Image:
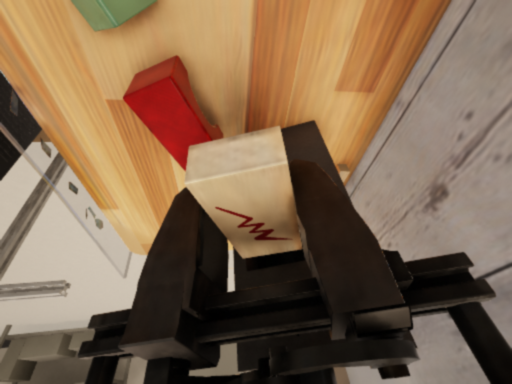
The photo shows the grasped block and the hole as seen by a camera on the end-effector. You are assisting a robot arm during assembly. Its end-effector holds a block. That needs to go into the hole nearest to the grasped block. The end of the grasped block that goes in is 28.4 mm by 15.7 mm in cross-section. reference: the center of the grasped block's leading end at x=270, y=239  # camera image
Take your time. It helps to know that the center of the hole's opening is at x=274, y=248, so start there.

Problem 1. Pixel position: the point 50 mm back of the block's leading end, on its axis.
x=244, y=176
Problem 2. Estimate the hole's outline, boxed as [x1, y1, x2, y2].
[244, 227, 307, 271]
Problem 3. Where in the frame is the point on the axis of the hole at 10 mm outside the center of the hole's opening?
x=270, y=240
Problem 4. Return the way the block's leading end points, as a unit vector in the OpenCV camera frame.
[0.21, 0.56, 0.80]
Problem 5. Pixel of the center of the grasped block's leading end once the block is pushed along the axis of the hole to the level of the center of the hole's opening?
x=274, y=248
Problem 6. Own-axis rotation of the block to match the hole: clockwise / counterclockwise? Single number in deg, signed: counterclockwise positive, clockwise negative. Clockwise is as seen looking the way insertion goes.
+2
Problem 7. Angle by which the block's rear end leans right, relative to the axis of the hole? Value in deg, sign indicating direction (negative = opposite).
0
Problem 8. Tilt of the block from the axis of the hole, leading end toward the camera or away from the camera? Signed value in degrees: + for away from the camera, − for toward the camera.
+4
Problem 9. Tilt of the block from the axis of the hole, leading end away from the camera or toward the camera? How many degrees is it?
Away, 4°
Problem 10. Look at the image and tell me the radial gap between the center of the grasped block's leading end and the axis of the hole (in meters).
0.0002 m
